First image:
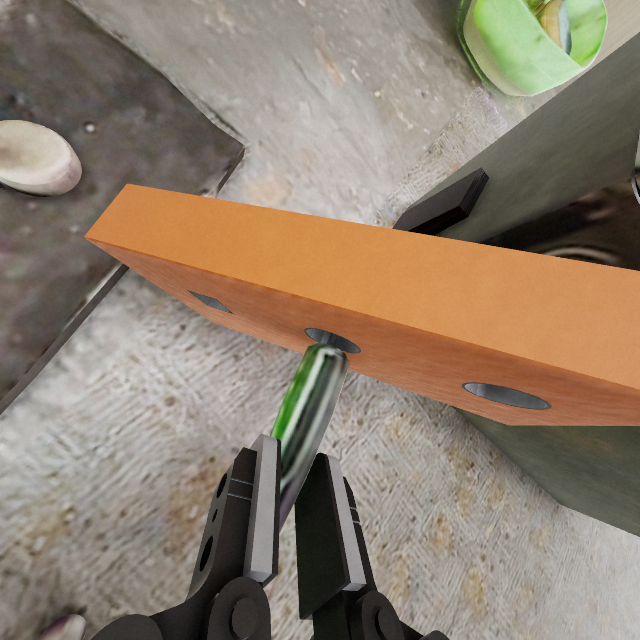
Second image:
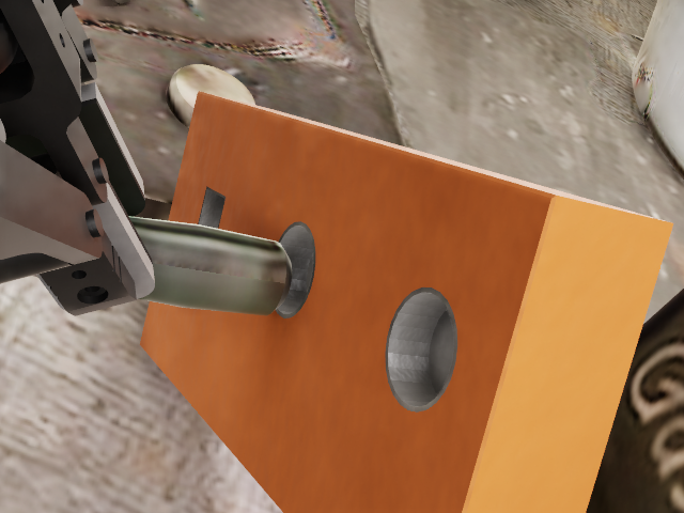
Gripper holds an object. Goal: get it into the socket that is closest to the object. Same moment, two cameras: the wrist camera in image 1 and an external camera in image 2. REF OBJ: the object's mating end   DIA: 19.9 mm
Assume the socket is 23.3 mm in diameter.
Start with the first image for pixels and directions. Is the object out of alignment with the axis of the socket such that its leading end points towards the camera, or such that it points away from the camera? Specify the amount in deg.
0.7 degrees towards
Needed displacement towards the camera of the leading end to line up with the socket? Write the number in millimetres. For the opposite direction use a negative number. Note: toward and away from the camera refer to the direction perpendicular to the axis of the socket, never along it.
3.0
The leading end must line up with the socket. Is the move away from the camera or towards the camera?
towards
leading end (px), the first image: (331, 349)
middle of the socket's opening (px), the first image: (332, 341)
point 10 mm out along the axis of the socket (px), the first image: (323, 363)
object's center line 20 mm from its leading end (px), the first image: (313, 393)
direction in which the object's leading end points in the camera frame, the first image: [0.38, -0.88, 0.29]
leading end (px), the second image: (280, 279)
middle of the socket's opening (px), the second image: (291, 269)
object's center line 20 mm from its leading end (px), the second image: (208, 269)
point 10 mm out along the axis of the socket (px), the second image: (257, 264)
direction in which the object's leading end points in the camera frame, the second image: [0.87, 0.15, 0.47]
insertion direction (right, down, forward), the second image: [0.86, 0.15, 0.49]
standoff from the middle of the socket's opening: 2.7 mm
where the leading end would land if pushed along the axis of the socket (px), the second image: (289, 281)
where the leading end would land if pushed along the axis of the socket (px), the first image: (333, 343)
